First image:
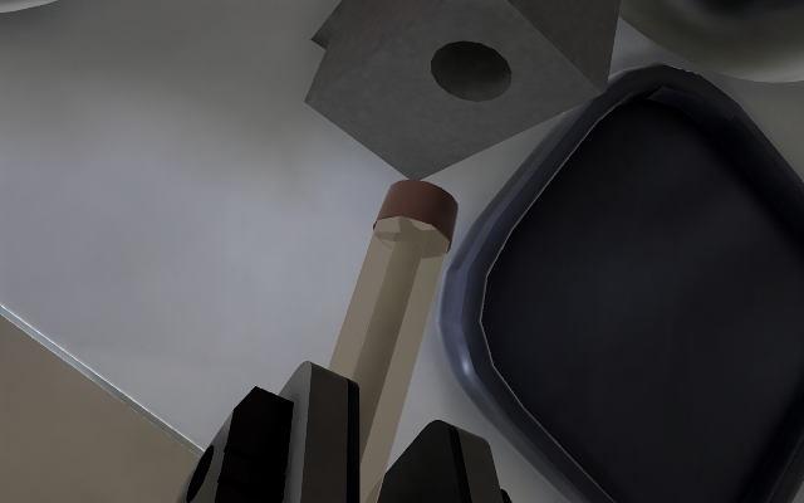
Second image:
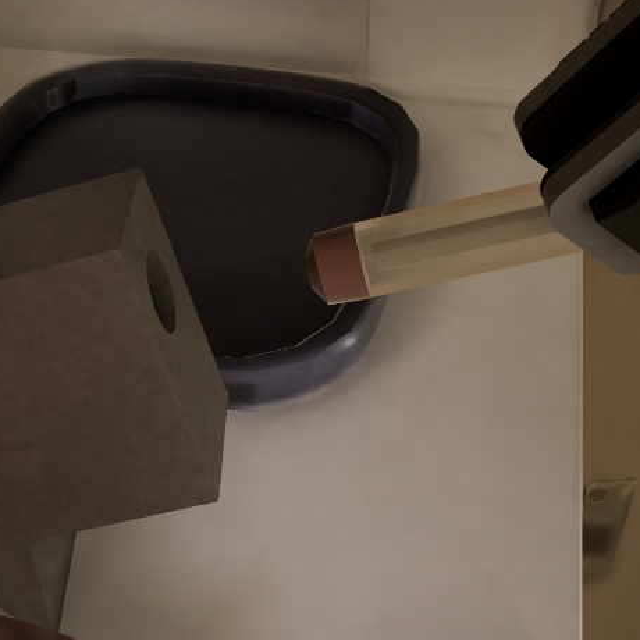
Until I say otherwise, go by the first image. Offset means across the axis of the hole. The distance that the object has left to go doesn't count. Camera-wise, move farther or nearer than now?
Nearer
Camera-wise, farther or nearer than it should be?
Farther
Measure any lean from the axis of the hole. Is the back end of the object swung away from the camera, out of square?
Yes
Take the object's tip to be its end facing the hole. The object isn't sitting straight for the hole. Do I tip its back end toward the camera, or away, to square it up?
Toward
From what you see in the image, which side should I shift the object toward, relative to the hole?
The right
